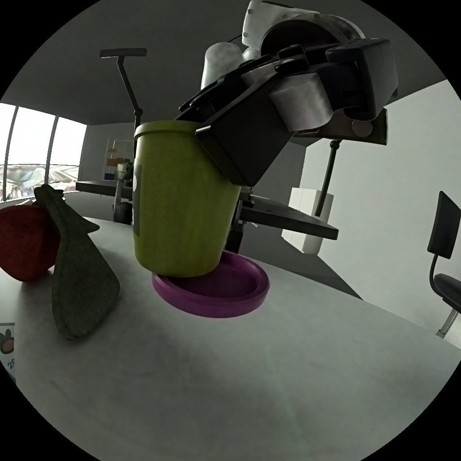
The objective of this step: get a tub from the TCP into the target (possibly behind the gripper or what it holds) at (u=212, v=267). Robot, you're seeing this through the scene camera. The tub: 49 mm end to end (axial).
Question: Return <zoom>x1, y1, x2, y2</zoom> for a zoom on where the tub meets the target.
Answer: <zoom>70, 120, 320, 370</zoom>
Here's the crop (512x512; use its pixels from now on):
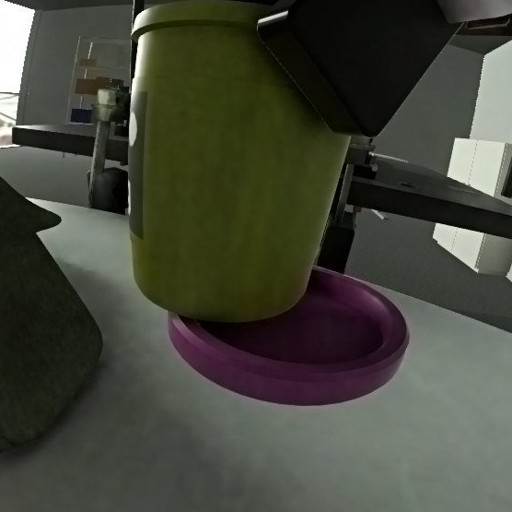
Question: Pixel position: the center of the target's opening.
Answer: (292, 302)
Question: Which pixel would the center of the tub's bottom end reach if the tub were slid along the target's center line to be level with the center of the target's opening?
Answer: (219, 282)
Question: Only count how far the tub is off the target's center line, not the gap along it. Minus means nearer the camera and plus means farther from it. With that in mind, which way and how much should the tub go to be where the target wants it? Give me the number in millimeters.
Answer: -5 mm
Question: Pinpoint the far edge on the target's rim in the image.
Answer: (288, 265)
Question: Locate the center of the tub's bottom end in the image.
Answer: (219, 280)
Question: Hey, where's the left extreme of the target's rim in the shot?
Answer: (189, 287)
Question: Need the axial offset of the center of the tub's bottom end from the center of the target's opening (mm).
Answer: 1 mm
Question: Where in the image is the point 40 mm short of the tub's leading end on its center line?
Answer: (243, 87)
